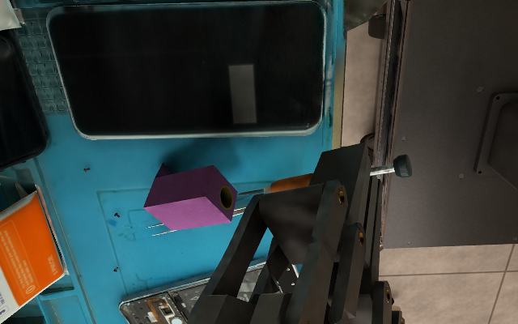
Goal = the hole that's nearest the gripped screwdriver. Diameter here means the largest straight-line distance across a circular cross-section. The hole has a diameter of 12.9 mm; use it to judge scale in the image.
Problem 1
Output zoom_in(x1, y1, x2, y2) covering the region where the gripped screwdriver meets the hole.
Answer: zoom_in(190, 150, 290, 250)
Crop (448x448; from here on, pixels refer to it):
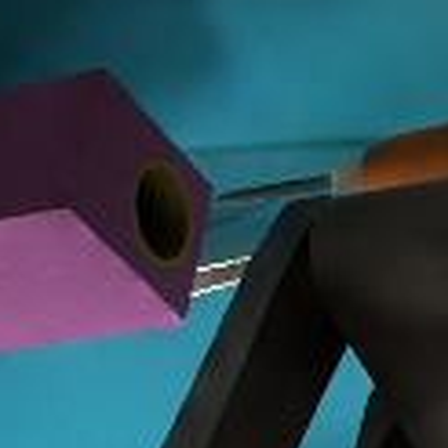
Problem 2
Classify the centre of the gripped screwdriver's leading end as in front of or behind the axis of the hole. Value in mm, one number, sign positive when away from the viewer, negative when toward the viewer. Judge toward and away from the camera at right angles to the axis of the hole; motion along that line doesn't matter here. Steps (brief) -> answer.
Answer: Leading end at (213, 201), hole at (162, 213)
Gap along the axis ≈ 8.3 mm
Pushed straight in, it lands at (161, 210)
Its miss has a component of 0.2 px toward the viewer
Scale that way ≈ 3.91 px/mm
Offset = 0.2 / 3.91 = 0.1 mm
=> -0.1
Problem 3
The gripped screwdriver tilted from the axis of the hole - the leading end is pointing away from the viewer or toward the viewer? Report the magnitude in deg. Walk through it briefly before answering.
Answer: If it were straight, the gripped screwdriver would be seen about 60° from end-on
It's seen about 54° from end-on
Its rear end leans 60 - 54 = 6° toward the viewer, so its leading end points away from the viewer
=> 6° away
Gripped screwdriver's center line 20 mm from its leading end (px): (339, 179)
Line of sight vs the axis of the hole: 58°
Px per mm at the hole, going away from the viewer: 3.9
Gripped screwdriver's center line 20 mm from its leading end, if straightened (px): (346, 178)
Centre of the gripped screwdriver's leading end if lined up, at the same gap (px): (214, 204)
